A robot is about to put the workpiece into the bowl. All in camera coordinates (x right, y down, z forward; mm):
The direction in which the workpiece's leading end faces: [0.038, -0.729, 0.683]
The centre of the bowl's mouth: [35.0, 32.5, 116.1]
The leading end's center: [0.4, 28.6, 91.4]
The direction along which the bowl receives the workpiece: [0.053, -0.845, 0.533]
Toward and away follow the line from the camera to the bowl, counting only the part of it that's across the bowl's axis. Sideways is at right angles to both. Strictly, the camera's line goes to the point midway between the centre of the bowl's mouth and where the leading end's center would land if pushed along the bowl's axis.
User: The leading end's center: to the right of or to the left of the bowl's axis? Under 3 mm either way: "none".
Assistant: left
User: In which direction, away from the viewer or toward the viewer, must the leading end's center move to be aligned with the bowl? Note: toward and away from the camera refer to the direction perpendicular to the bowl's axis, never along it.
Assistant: away
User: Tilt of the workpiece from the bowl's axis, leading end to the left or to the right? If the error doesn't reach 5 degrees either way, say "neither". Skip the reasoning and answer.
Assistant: neither
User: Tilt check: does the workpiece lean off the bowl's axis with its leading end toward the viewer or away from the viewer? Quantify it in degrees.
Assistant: away, 11 degrees
